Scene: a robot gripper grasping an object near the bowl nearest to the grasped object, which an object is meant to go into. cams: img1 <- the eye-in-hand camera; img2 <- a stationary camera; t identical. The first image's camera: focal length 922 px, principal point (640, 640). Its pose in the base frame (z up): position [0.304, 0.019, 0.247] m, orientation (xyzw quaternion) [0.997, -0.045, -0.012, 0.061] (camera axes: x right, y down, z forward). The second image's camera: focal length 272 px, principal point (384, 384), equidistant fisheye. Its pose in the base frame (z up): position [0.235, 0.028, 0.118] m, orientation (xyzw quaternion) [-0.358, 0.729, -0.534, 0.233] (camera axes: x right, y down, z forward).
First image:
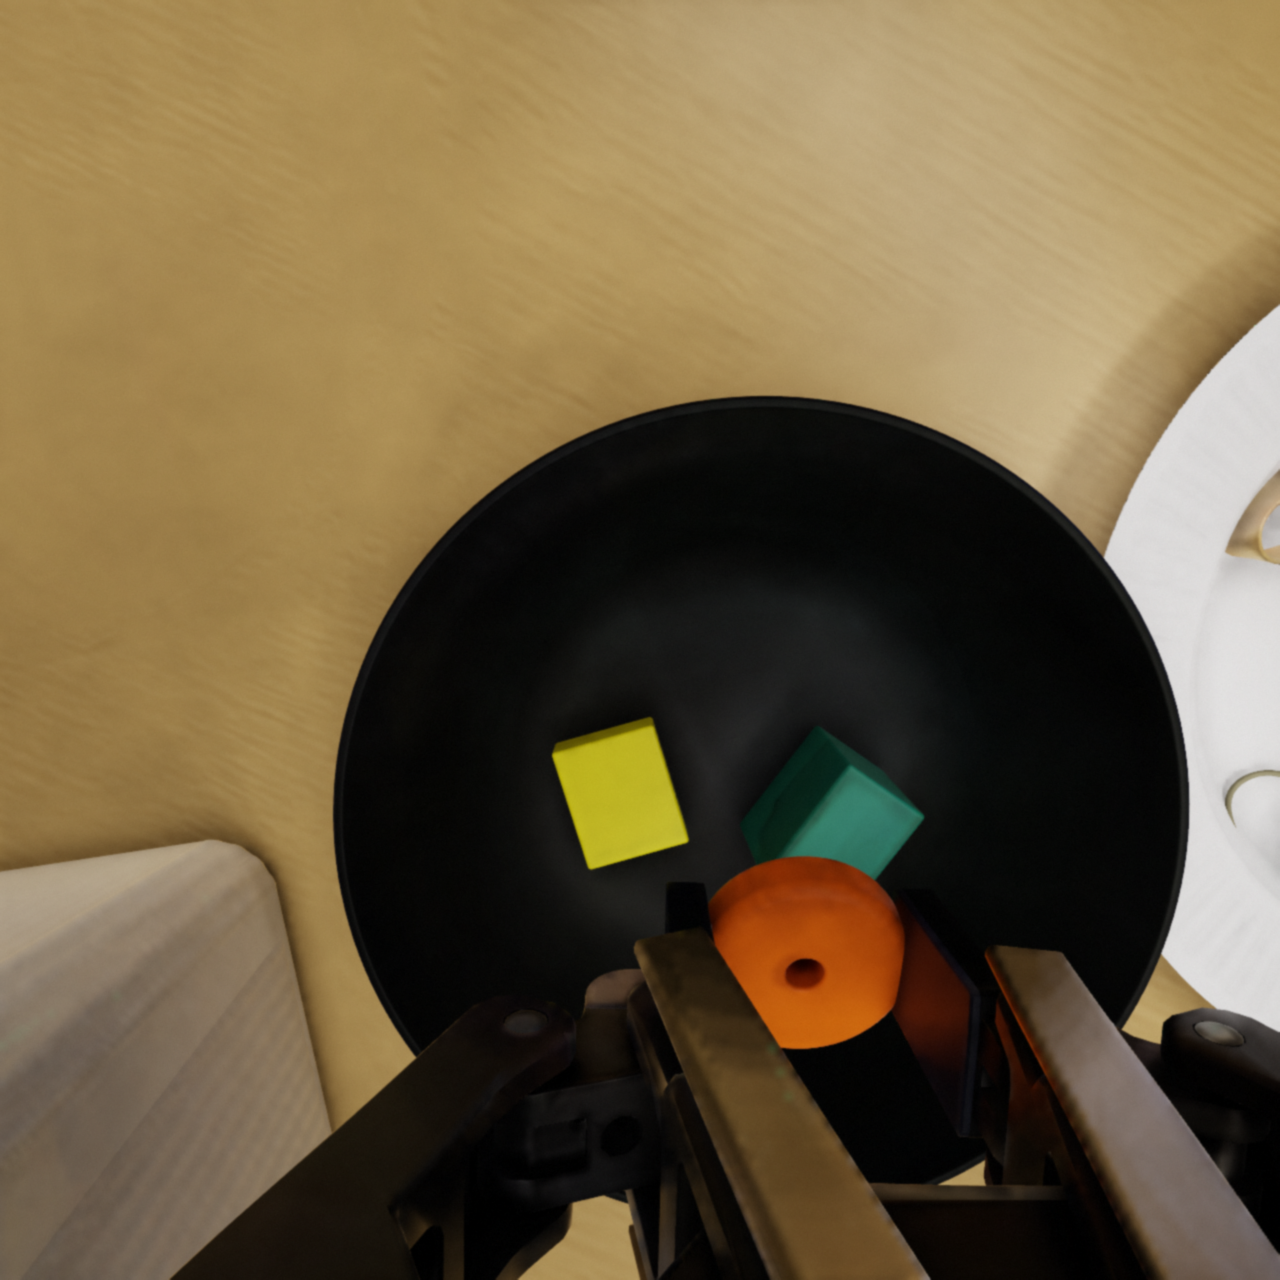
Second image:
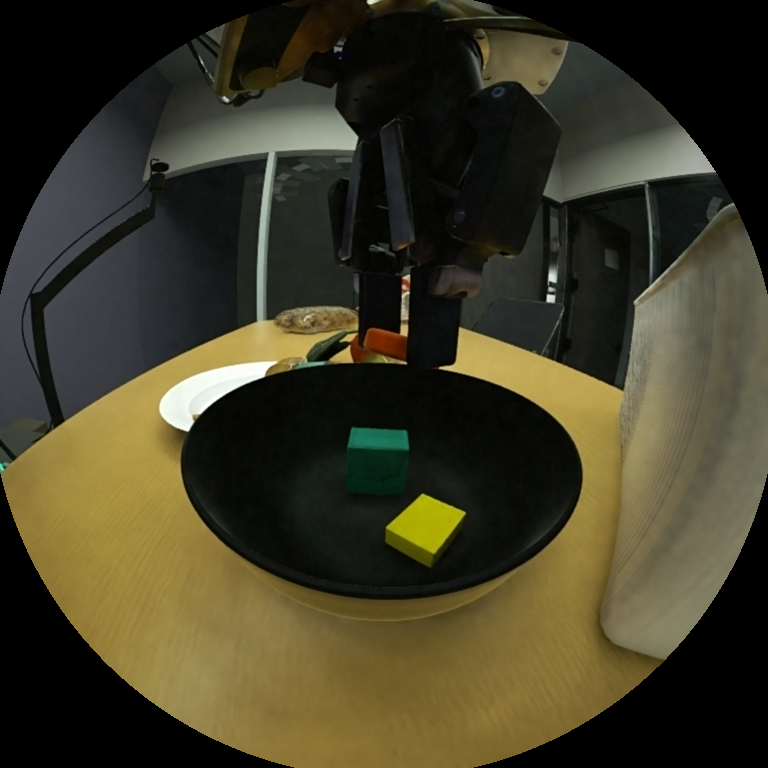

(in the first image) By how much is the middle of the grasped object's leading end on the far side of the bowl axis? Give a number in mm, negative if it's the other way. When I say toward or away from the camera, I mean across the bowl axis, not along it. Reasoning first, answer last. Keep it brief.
The first image: leading end at (796, 934), bowl at (757, 834)
The second image: leading end at (401, 359), bowl at (384, 409)
Let g be the gap along the axis, d the offset away from the first image's camera, and s the offset to the right in the first image
s ≈ 1.0 mm
In the first image it looks 18.6 mm out along the axis: 0.34 g + 0.94 d - 0.01 s = 18.6
In the second image it looks 23.2 mm out along the axis: 0.91 g + 0.33 d + 0.24 s = 23.2
Solving: g = 20.8 mm, d = 12.3 mm
Answer: +12.3
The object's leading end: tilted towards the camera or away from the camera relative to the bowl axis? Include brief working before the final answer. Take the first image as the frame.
Leading end at (796, 934)
10 mm back along its center line: (805, 975)
If it were straight, that would be at (805, 960)
The difference has a component of 15.1 px away from the camera
At about 5.65 px/mm, that's 15.1 / 5.65 = 2.7 mm
Its tail end leans asin(2.7 / 10) = 16° that way, so its leading end points towards the camera
Answer: Towards
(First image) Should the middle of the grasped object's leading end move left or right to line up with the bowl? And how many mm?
1.0 mm left
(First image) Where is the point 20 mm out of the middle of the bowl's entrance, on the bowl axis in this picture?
(769, 871)
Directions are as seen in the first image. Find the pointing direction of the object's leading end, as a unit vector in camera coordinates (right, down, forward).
[0.01, -0.40, 0.92]
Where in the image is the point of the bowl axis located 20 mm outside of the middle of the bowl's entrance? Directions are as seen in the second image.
(386, 365)
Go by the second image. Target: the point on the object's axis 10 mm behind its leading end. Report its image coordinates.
(407, 337)
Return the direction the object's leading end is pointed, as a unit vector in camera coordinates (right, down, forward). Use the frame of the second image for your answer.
[-0.27, 0.95, 0.15]
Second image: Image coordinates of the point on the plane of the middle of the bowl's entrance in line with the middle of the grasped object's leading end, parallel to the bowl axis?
(398, 401)
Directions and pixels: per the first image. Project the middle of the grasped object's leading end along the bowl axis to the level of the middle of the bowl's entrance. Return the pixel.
(781, 889)
